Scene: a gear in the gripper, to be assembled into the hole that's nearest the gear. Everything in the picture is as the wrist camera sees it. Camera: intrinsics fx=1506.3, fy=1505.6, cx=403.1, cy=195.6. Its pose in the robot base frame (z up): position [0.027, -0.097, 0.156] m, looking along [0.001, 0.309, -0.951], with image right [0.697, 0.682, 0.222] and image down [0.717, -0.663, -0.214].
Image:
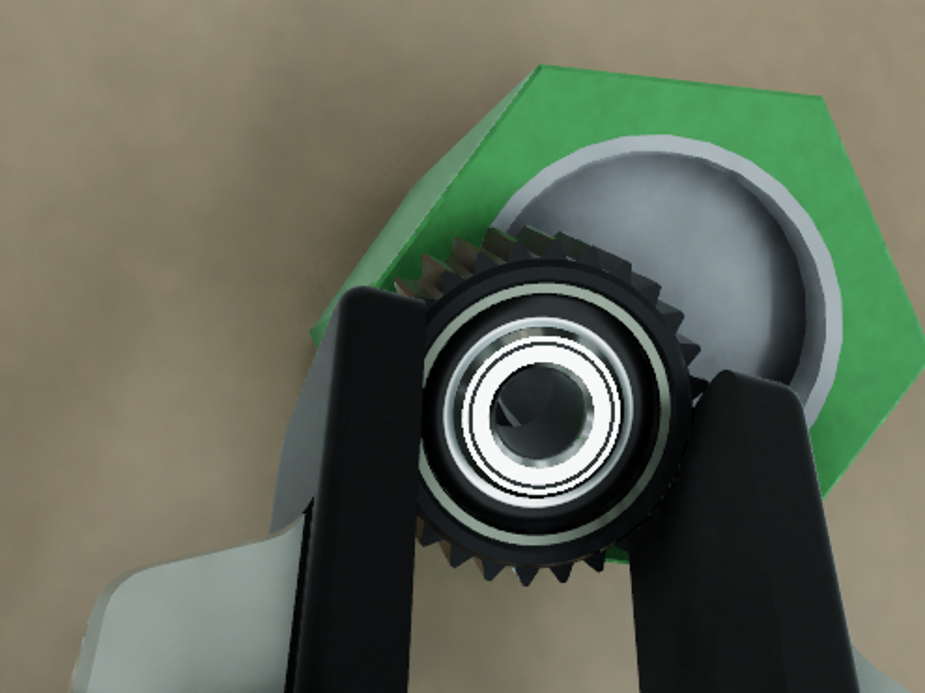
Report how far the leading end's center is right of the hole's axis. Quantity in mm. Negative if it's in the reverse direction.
-12.8
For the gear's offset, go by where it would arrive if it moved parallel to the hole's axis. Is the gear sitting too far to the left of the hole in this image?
Yes
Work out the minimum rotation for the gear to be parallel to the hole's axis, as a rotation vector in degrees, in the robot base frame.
[5, -9, -3]
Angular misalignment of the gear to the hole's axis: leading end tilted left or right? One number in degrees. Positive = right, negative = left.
-10
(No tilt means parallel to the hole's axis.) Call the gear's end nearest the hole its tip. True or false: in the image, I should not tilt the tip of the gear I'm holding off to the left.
True
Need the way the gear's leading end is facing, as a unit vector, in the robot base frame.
[-0.16, 0.27, -0.95]
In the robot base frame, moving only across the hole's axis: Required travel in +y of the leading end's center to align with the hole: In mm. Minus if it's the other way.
12.0
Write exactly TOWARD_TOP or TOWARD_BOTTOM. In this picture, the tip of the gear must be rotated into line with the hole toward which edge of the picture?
TOWARD_BOTTOM
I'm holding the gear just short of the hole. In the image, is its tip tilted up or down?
Up
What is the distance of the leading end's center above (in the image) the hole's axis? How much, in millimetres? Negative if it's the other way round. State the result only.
-5.2
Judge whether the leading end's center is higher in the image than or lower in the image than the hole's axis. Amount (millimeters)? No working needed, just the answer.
lower, 5.2 mm
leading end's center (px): (510, 384)
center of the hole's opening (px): (652, 323)
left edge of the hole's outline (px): (478, 323)
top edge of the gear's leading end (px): (513, 224)
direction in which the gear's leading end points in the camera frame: [-0.14, -0.09, 0.99]
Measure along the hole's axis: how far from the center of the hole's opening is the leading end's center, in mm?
Unclear when looking along the axis: about 0 to 8 mm. A side view would settle it.
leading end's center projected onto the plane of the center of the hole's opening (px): (509, 380)
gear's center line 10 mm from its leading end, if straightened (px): (515, 403)
